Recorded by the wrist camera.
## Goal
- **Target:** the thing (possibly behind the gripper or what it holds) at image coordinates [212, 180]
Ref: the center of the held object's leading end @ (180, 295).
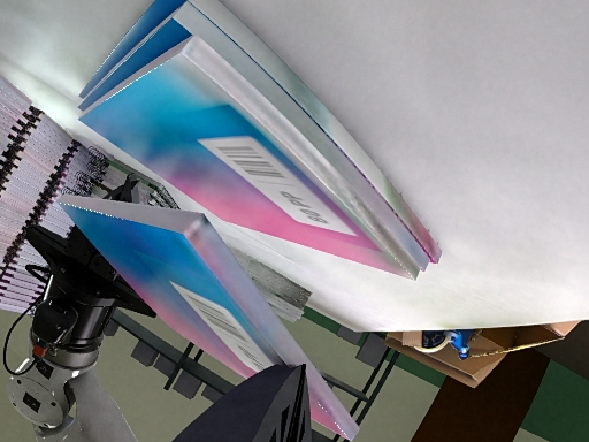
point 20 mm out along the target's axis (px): (194, 210)
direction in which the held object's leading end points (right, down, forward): [0.63, -0.68, 0.37]
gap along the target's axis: 65.1 mm
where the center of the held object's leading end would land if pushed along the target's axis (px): (238, 196)
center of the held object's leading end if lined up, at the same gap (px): (154, 279)
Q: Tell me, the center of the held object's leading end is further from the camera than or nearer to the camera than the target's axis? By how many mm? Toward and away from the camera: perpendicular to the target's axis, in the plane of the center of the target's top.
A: Can't tell exactly from this view: somewhere between 8.0 mm nearer and 5.0 mm further. I'd look again from closer, or from another side.
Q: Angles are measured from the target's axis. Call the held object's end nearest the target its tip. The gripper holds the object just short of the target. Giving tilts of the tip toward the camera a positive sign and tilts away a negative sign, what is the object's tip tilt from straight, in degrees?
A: -14°
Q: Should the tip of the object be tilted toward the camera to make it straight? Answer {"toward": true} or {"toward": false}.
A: {"toward": true}
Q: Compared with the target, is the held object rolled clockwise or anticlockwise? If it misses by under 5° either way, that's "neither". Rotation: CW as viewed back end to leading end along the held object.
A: neither
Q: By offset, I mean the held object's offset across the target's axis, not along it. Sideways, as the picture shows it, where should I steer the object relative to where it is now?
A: Further left
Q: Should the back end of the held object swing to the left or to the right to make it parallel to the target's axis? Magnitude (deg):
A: right, 14°
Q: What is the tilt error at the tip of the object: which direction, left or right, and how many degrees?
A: Right, 14°
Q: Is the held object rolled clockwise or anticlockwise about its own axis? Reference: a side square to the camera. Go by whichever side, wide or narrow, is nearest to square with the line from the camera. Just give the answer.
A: clockwise
